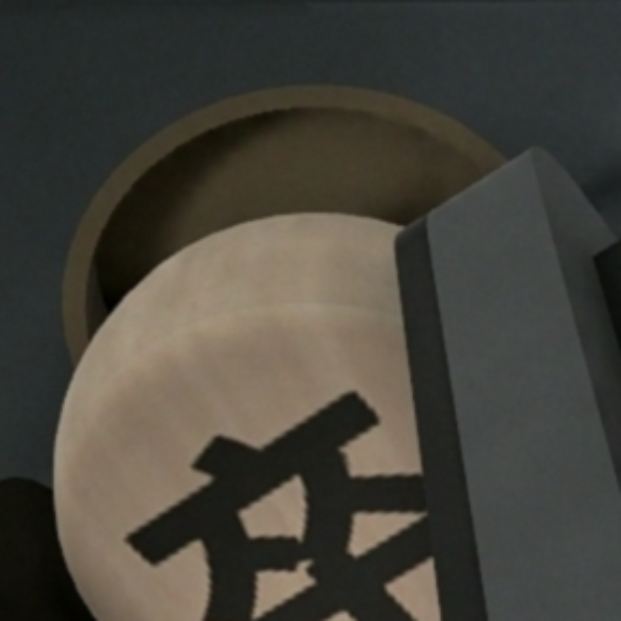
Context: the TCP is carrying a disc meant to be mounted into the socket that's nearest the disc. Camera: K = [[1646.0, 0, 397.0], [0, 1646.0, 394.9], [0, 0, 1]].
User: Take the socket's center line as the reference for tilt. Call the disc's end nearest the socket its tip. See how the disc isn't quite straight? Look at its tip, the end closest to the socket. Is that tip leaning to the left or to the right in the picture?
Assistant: Right
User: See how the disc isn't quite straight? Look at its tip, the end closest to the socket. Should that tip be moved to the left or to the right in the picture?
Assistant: Left
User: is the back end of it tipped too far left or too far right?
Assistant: left
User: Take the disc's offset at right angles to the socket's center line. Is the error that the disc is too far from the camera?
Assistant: No
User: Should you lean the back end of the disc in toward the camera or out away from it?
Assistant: away
